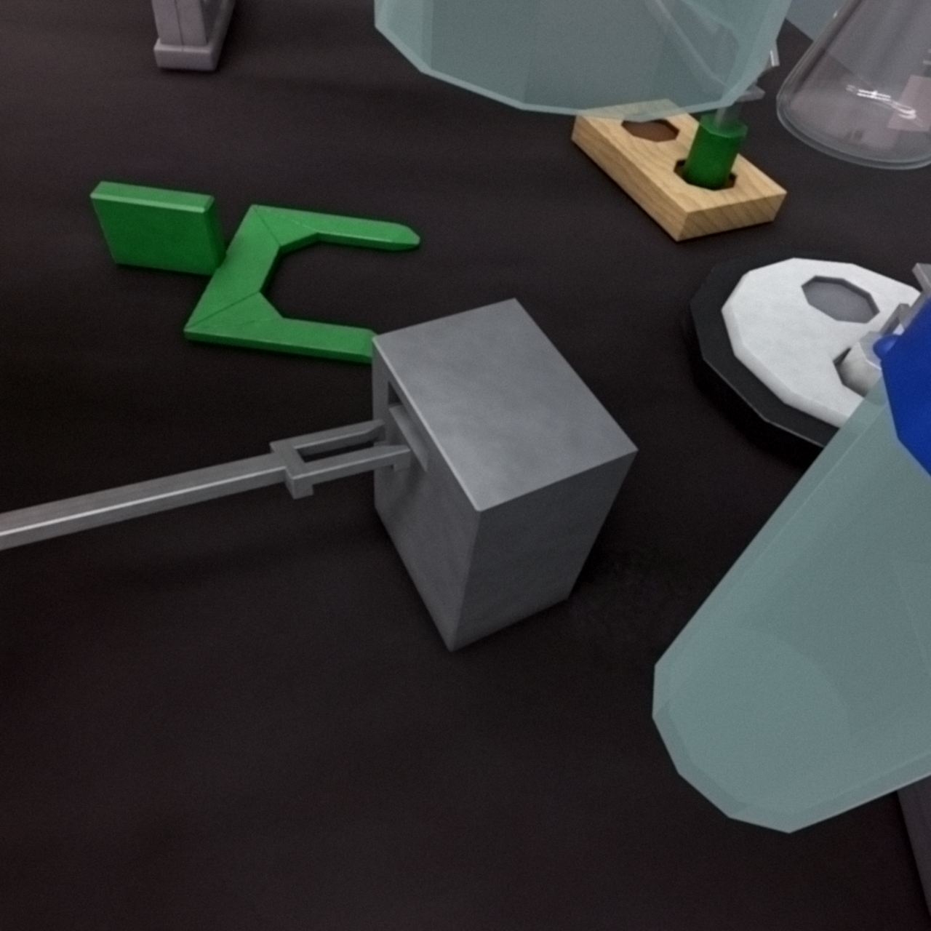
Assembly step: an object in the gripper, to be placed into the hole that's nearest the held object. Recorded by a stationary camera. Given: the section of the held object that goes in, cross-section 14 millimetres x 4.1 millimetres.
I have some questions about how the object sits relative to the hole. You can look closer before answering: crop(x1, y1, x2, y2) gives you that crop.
crop(40, 210, 520, 690)
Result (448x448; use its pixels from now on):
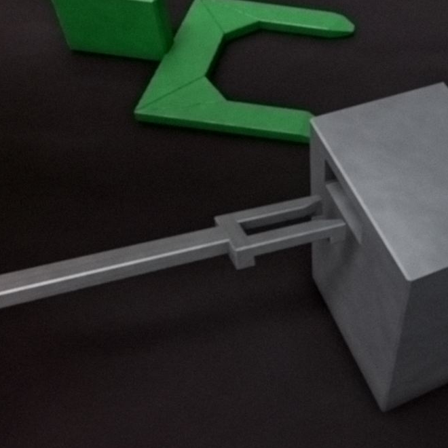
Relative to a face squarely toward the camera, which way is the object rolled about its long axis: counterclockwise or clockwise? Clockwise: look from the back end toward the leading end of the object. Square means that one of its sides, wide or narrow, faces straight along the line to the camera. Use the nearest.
clockwise
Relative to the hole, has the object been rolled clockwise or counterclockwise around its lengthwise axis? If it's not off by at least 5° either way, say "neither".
counterclockwise
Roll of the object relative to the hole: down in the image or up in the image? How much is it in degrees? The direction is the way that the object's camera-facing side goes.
22° up
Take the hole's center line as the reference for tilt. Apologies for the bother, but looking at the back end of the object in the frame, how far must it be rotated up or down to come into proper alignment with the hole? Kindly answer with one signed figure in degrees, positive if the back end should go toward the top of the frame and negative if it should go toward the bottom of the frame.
-5°
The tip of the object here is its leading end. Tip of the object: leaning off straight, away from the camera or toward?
Away
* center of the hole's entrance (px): (342, 200)
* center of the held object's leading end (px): (332, 216)
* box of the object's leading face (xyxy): [318, 193, 347, 241]
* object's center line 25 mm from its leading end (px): (209, 245)
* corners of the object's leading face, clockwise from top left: (318, 193), (346, 223), (347, 241), (319, 210)
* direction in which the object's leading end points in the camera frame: [0.88, -0.23, 0.42]
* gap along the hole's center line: 3.2 mm
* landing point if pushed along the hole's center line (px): (346, 211)
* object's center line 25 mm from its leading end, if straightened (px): (211, 257)
